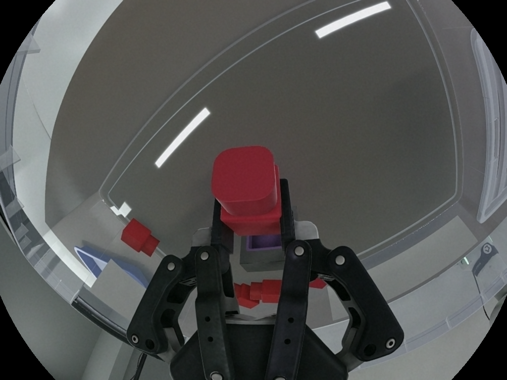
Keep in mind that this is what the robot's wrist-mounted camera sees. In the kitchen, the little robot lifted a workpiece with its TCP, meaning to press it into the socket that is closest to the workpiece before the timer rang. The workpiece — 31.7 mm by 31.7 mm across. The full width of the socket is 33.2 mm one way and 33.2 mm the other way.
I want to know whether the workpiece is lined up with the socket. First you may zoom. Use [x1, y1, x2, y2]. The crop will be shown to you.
[190, 120, 390, 320]
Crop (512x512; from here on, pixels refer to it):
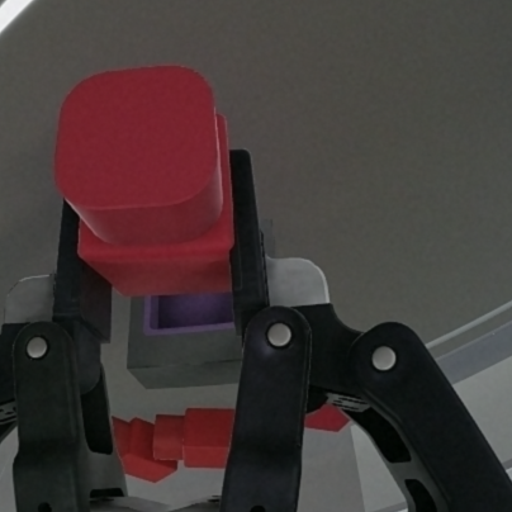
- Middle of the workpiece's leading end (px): (176, 238)
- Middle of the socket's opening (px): (194, 284)
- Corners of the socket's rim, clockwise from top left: (152, 252), (236, 241), (242, 321), (149, 329)
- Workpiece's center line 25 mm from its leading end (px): (162, 204)
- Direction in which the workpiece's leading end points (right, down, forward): [0.16, 0.43, 0.89]
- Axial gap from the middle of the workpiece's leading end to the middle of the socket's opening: 46 mm
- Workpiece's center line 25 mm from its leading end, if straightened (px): (153, 180)

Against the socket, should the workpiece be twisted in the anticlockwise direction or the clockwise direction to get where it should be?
anticlockwise

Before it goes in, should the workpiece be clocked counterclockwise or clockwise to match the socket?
counterclockwise

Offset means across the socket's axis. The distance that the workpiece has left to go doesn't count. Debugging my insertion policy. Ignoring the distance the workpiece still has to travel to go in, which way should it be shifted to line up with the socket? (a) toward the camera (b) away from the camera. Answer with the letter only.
b

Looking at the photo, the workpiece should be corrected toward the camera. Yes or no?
No

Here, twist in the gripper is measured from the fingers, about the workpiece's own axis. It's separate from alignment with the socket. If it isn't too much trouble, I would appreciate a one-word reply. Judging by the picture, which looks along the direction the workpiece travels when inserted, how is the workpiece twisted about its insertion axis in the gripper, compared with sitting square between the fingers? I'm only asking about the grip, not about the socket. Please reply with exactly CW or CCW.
CW

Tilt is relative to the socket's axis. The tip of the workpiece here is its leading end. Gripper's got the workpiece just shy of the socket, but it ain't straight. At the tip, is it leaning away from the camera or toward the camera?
Away

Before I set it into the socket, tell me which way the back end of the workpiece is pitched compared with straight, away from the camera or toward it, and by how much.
Toward the camera by 16°
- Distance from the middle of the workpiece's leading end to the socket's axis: 11 mm
